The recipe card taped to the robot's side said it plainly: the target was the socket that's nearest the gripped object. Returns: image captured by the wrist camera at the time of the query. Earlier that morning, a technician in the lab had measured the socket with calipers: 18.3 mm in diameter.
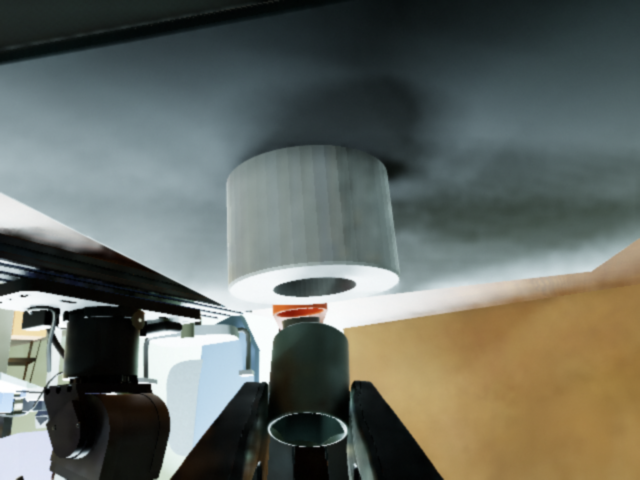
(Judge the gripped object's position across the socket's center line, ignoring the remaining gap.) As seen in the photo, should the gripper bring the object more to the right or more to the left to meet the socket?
It should bring it more to the right.

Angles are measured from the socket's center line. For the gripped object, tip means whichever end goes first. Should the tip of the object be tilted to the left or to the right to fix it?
The tip should be tilted to the left.

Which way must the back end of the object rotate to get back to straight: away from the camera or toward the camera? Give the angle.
Away from the camera, 26°
